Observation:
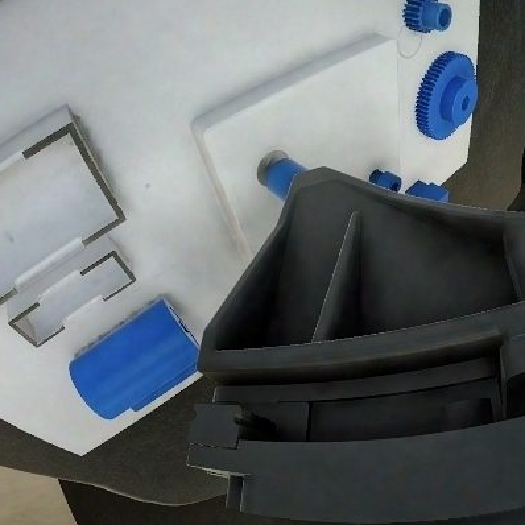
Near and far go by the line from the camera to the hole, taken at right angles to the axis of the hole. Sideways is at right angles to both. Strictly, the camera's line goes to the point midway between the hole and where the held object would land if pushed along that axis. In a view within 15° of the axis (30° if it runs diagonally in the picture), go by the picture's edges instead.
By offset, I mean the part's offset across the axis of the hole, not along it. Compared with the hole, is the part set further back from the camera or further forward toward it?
Further forward

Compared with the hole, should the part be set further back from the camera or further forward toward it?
Further back

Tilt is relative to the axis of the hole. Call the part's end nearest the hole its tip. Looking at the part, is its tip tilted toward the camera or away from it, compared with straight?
away
